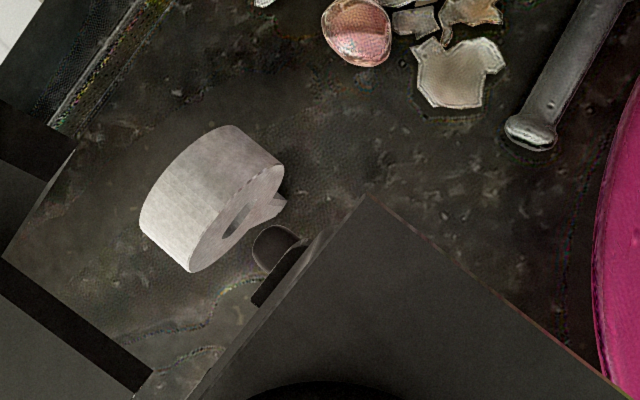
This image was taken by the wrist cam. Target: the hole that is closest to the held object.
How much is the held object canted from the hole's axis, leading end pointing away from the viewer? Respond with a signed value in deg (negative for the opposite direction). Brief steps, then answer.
If it were straight, the held object would be seen about 80° from end-on
It's seen about 79° from end-on
Its back end leans 80 - 79 = 1° toward the viewer, so its leading end points away from the viewer
Answer: 1

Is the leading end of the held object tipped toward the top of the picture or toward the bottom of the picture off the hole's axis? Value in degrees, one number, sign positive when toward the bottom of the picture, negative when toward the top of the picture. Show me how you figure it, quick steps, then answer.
Leading end at x=259, y=235
10 mm back along its center line: x=278, y=251
If it were straight, that would be at x=278, y=251
The difference has a component of 0.2 px toward the bottom of the picture
At about 2.52 px/mm, that's 0.2 / 2.52 = 0.1 mm
Its back end leans asin(0.1 / 10) = 1° that way, so its leading end points toward the top of the picture
Answer: -1

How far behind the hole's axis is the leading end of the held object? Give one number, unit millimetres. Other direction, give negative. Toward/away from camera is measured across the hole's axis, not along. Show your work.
Leading end at x=259, y=235, hole at x=239, y=219
Gap along the axis ≈ 11.8 mm
Pushed straight in, it lands at x=238, y=216
Its miss has a component of 2.6 px toward the viewer
Scale that way ≈ 0.57 px/mm
Offset = 2.6 / 0.57 = 4.6 mm
Answer: -4.6

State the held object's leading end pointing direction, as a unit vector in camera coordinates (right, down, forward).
[-0.76, -0.63, 0.14]

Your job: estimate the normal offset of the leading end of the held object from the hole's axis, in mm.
4.6
